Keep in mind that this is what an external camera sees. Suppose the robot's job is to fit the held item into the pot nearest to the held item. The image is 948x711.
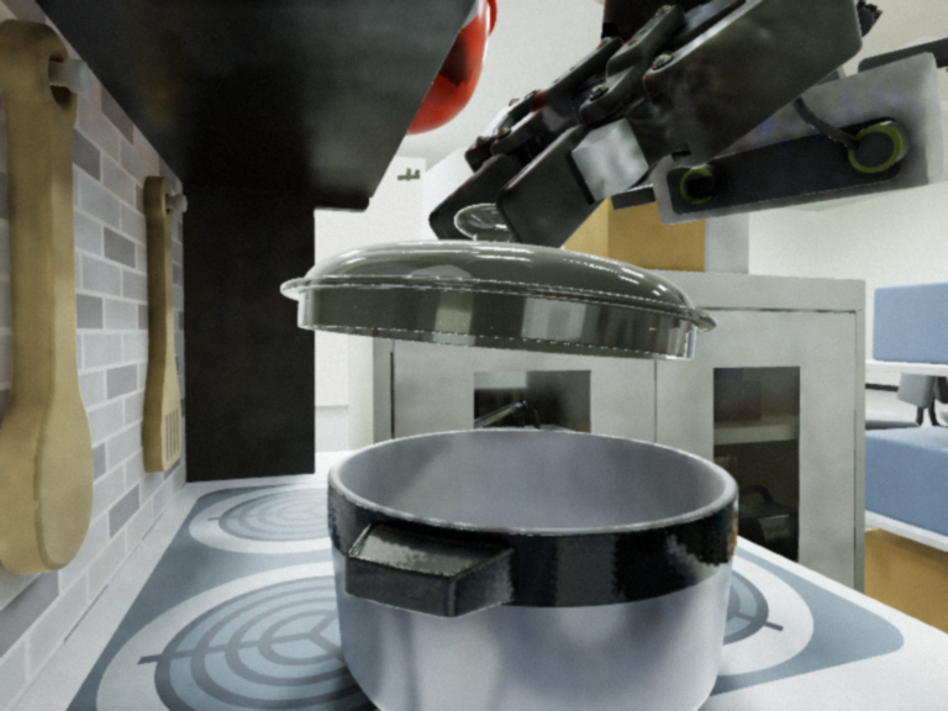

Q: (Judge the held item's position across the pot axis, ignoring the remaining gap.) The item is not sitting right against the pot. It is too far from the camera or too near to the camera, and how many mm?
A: Too near to the camera, by 12.1 mm.
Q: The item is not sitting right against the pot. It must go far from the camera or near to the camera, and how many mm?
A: Far from the camera, by 12.1 mm.
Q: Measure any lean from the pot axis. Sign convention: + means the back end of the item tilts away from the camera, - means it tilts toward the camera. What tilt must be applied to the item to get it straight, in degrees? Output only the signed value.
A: -3
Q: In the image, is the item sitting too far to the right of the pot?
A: No
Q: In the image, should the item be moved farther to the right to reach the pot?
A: Yes
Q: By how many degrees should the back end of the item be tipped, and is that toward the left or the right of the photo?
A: 5°, toward the left.
